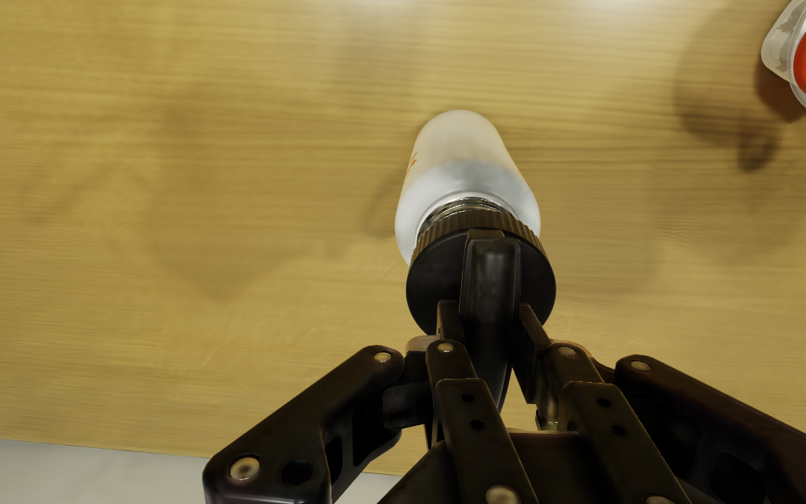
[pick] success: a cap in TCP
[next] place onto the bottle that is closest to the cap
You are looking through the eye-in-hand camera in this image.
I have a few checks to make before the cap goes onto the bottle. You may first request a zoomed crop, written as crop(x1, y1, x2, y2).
crop(300, 150, 560, 410)
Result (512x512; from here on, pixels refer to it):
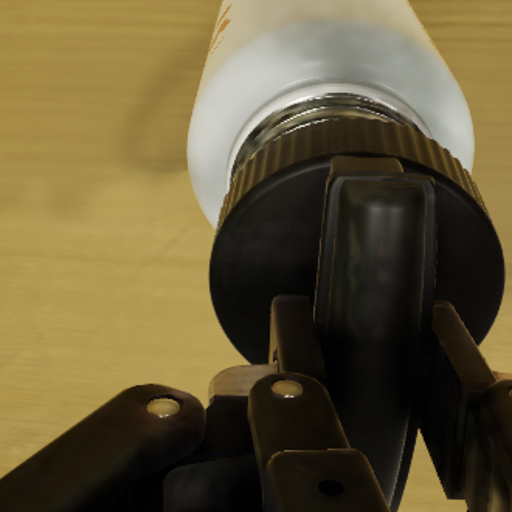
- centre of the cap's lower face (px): (349, 240)
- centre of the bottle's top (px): (336, 214)
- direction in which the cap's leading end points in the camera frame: [0.11, -0.45, 0.89]
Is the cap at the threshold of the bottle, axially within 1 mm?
no
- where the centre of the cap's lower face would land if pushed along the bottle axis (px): (344, 203)
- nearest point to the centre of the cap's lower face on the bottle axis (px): (340, 251)
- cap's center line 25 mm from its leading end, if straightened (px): (356, 293)
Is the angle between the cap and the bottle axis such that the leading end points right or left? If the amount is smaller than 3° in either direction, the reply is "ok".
ok
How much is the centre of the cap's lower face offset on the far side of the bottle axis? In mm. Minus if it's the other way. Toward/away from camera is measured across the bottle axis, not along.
-3
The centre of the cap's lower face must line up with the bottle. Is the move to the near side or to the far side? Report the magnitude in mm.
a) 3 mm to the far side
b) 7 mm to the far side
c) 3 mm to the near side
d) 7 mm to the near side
a
